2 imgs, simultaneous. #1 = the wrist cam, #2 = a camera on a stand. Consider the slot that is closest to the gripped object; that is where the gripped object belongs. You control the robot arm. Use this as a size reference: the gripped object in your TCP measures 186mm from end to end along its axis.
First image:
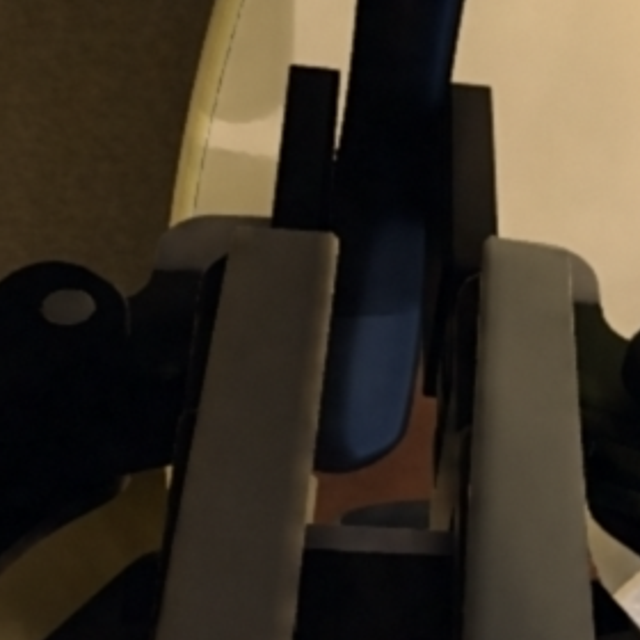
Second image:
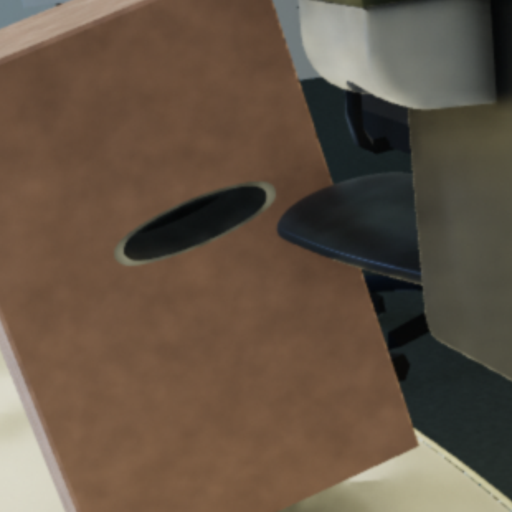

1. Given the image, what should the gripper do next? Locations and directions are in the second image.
Swing the gripped object's rear end 5.4° toward the bottom of the picture, pivoting on its leading end. Shift the gripped object 11.9 mm to the left and 6.7 mm toward the bottom of the picture. Then push it straight in.
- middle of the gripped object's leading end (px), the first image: (343, 468)
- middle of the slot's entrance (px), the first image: (404, 517)
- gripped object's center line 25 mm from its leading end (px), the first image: (355, 372)
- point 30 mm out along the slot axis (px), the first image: (431, 399)
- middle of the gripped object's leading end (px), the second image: (318, 198)
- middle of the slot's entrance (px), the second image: (195, 222)
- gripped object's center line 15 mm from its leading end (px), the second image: (364, 211)
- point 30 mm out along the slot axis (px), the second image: (266, 275)
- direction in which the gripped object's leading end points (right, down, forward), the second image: [-0.27, -0.11, 0.96]
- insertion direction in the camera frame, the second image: [-0.25, -0.21, 0.95]
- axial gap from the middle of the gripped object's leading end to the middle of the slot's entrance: 17.4 mm
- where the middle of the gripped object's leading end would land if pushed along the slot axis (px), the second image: (274, 172)
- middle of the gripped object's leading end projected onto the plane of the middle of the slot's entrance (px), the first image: (331, 535)
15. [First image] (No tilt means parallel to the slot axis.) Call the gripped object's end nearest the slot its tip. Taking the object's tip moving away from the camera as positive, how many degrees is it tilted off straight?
5.4°
